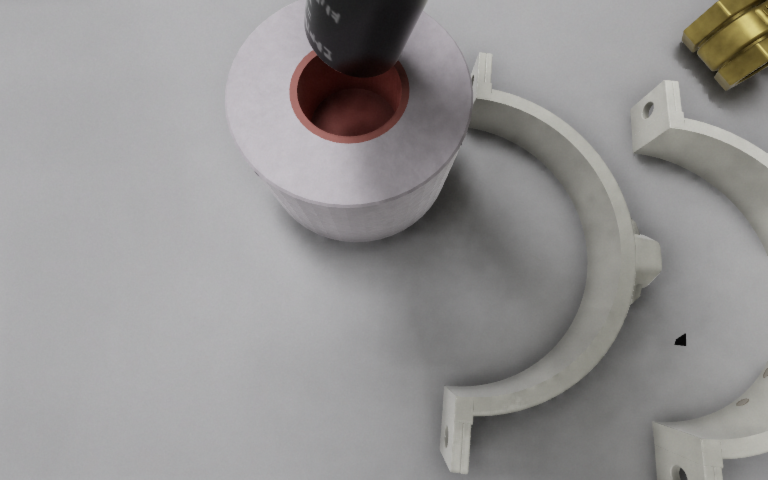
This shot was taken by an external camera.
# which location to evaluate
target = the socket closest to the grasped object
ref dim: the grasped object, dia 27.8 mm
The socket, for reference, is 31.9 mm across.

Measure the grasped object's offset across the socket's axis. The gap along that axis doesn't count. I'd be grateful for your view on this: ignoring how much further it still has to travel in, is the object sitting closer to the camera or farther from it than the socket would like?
farther
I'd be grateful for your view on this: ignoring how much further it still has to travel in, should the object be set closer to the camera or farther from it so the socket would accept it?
closer
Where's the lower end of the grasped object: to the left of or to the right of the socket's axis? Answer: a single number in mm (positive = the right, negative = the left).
3.1
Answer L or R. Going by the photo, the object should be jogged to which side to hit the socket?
L
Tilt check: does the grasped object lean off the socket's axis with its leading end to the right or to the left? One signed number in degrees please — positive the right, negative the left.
-15
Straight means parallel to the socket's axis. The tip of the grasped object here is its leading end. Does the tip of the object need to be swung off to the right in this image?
Yes.
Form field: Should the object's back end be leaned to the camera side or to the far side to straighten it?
The back end should be leaned 6° to the far side.
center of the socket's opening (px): [349, 89]
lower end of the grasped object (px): [354, 34]
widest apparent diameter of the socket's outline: 105 px
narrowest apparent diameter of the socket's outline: 91 px
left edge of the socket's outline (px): [297, 93]
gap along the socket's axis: 10.9 mm
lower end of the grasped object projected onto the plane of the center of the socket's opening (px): [356, 62]
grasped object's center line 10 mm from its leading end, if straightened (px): [351, 3]
